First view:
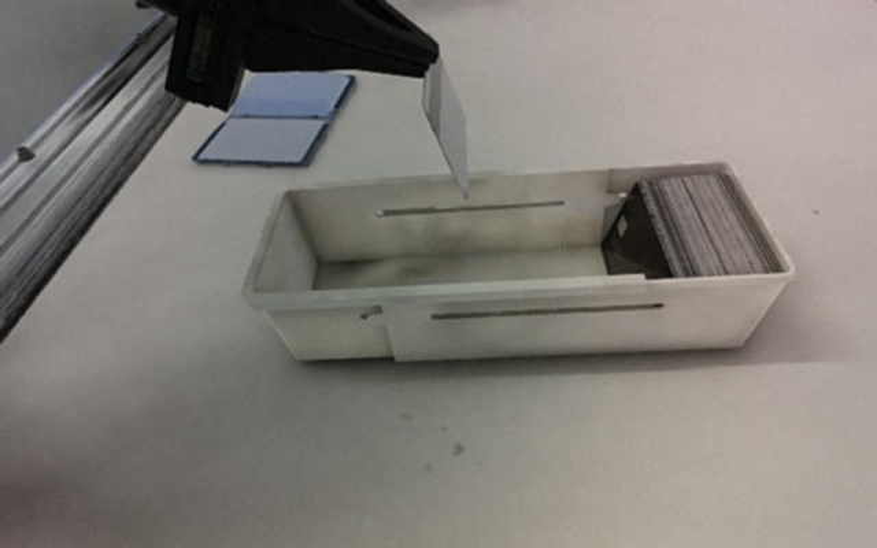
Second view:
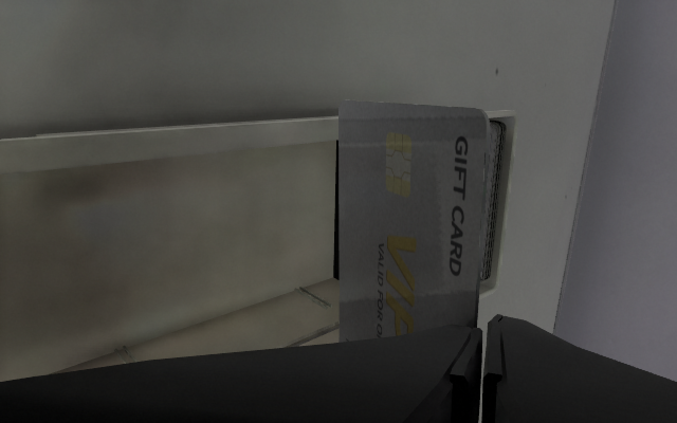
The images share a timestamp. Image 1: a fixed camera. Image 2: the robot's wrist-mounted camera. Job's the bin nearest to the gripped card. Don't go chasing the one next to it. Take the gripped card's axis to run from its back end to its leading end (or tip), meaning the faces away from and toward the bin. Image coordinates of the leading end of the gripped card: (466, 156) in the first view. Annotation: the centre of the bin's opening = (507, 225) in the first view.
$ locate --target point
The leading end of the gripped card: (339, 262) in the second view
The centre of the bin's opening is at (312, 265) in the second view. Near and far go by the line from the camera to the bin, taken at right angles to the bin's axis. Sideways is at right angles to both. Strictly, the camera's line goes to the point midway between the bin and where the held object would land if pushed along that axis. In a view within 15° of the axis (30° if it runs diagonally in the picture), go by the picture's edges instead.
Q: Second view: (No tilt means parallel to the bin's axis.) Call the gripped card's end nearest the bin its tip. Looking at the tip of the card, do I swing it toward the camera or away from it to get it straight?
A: Toward
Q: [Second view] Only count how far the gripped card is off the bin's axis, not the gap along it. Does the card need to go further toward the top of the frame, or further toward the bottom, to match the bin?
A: Further toward the bottom
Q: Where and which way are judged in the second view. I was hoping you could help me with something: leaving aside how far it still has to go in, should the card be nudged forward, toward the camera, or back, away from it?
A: back
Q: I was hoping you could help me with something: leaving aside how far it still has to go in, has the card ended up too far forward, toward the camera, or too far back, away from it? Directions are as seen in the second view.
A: forward
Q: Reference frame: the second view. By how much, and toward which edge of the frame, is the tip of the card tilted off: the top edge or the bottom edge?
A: 7° toward the top edge
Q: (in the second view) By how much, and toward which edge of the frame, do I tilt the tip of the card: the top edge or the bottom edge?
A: 7° toward the bottom edge
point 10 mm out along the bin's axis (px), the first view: (507, 210)
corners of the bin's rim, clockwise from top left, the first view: (287, 189), (728, 161), (794, 272), (251, 299)
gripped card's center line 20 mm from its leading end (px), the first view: (452, 123)
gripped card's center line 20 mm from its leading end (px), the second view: (377, 288)
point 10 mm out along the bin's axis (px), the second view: (331, 273)
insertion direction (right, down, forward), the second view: [-0.68, -0.21, 0.70]
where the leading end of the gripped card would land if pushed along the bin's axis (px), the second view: (264, 231)
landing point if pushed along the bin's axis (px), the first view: (469, 208)
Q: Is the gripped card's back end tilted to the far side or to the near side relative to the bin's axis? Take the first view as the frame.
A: far side
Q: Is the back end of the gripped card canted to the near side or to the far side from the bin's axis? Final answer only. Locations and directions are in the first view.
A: far side
